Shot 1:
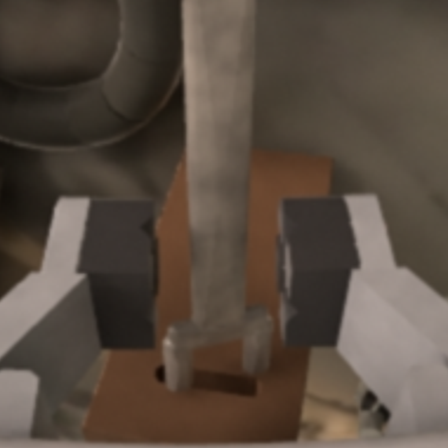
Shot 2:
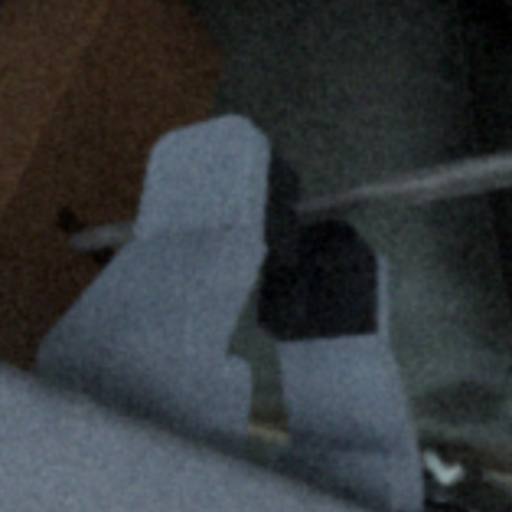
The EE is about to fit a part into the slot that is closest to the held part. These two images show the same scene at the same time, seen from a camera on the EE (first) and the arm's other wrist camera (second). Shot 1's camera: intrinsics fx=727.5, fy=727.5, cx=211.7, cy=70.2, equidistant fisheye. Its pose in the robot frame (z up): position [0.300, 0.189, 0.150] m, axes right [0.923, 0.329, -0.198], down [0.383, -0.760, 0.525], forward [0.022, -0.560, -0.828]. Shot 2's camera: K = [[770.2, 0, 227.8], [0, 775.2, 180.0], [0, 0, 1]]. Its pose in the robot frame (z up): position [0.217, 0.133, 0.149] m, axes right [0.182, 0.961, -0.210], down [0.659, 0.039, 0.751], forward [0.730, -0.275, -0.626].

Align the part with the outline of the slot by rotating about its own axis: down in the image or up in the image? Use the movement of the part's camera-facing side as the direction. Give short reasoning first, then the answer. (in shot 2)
Across its leading end, its midline runs from [102, 240] to [102, 259]
Matched to the slot, that would run from [105, 242] to [99, 257]
So it's rolled about 27° down in the image
Final answer: up
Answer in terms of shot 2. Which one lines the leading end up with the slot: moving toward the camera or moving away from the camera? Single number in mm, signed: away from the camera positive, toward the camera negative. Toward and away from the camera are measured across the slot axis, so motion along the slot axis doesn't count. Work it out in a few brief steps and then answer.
Shot 2: leading end at [102, 249], slot at [92, 246]
Shot 1: leading end at [218, 378], slot at [208, 380]
Let g be the gap along the axis, d the offset away from shot 2's camera, and s the offset downward in shot 2
s ≈ 1.0 mm
In shot 2 it looks 1.6 mm out along the axis: 0.75 g + 0.66 d = 1.6
In shot 1 it looks 2.0 mm across the axis (right is positive): 0.87 d + 0.5 s = 2.0
Solving: g = 0.6 mm, d = 1.7 mm
Final answer: -1.7
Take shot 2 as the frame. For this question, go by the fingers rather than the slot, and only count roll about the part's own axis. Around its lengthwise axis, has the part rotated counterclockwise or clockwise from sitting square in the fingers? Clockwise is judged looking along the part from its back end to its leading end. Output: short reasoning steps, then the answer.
Across its leading end, its midline runs from [102, 240] to [102, 259]
Square in the fingers, that would run from [104, 241] to [101, 258]
So it's rolled about 15° counterclockwise
Final answer: counterclockwise
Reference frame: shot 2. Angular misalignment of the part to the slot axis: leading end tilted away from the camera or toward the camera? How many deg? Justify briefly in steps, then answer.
Leading end at [102, 249]
50 mm back along its center line: [348, 200]
If it were straight, that would be at [347, 201]
The difference has a component of 1.8 px away from the camera
At about 2.51 px/mm, that's 1.8 / 2.51 = 0.7 mm
Its back end leans asin(0.7 / 50) = 1° that way, so its leading end points toward the camera
Final answer: 1 deg toward
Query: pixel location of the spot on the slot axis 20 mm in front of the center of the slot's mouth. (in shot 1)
[205, 317]
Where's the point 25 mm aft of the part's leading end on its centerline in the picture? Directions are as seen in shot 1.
[218, 295]
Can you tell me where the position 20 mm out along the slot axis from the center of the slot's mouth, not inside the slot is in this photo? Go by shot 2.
[179, 228]
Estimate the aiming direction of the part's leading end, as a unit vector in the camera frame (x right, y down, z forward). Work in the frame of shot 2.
[-0.84, 0.20, 0.50]
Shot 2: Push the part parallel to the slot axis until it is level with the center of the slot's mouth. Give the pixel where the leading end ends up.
[99, 250]
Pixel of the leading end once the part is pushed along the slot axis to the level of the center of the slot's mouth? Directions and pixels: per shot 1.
[218, 380]
